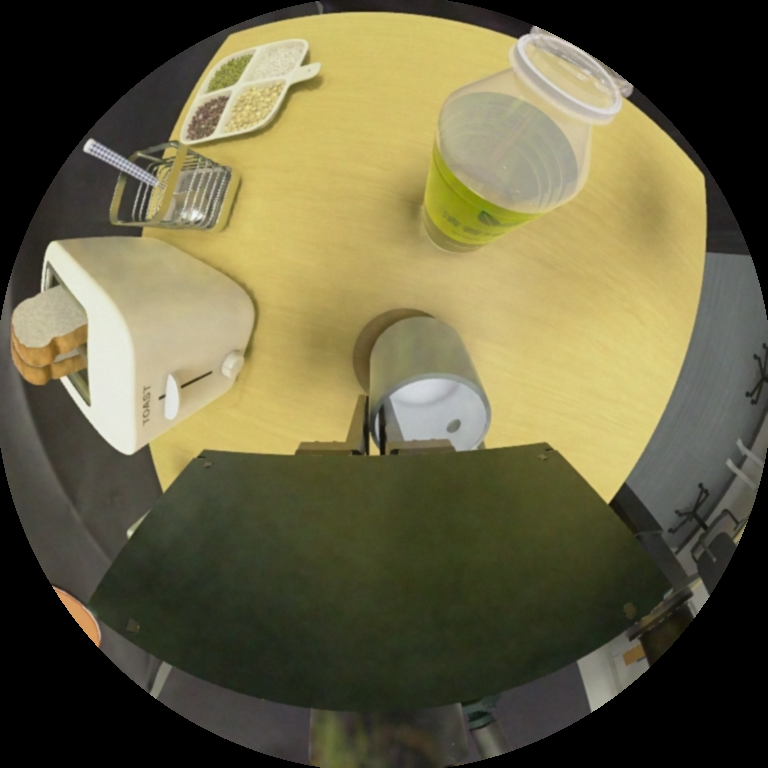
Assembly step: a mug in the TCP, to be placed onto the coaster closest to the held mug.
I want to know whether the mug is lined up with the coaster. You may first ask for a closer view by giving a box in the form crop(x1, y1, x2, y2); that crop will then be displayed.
crop(260, 230, 520, 490)
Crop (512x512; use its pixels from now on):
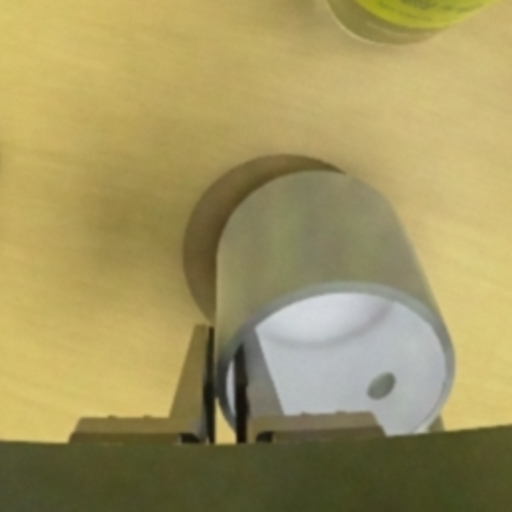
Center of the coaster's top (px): (285, 259)
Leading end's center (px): (314, 262)
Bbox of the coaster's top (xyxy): [182, 154, 389, 354]
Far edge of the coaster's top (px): (289, 355)
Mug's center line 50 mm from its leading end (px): (326, 322)
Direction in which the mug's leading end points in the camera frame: [0.03, -0.52, 0.85]

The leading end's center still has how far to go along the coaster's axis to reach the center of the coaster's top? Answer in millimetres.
Can't tell exactly at this size: probably 4 to 31 mm. A closer look would help.
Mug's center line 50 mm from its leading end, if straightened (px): (319, 298)
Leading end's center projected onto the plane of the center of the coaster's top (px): (313, 256)

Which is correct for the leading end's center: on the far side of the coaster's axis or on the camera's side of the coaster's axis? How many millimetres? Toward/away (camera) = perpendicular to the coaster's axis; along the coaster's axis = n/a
Camera's side, 1.5 mm

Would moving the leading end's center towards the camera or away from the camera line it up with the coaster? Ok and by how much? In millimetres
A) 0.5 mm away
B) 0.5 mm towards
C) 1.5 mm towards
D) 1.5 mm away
D

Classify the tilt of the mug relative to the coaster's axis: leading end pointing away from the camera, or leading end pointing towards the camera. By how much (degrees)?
Towards, 11°

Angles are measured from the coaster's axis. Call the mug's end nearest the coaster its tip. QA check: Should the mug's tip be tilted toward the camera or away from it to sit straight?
The tip should be tilted 11° away from the camera.

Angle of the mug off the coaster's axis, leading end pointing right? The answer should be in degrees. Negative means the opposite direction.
-3

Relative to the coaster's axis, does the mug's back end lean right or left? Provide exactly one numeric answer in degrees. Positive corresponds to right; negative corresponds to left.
3

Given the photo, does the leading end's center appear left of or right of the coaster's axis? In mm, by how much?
Right, 13.6 mm
